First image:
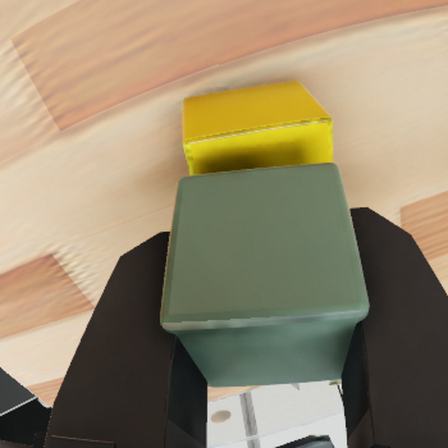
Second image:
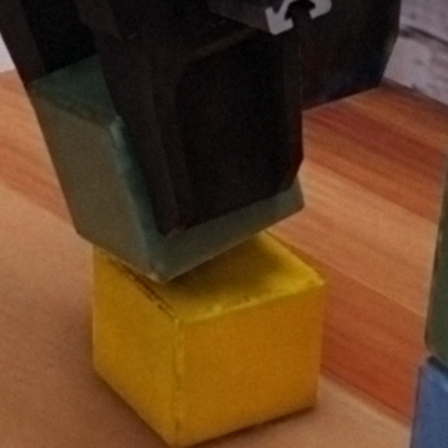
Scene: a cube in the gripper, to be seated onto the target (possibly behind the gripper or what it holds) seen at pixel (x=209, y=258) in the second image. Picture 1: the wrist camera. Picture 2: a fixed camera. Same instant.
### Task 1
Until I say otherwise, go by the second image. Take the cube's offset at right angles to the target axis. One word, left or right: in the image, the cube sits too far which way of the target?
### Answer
left
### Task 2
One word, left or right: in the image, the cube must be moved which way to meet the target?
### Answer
right
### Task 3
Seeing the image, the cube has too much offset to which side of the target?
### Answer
The left
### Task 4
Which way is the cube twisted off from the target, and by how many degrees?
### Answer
Counterclockwise, 2°
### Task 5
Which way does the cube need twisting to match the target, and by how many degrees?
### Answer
Clockwise, 2°
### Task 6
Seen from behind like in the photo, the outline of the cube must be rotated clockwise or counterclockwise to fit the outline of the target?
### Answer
clockwise
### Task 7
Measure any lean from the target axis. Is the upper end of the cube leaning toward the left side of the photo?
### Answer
Yes
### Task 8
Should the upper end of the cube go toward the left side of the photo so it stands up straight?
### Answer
No
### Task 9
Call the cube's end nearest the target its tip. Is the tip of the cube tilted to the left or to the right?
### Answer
The tip is tilted to the right.
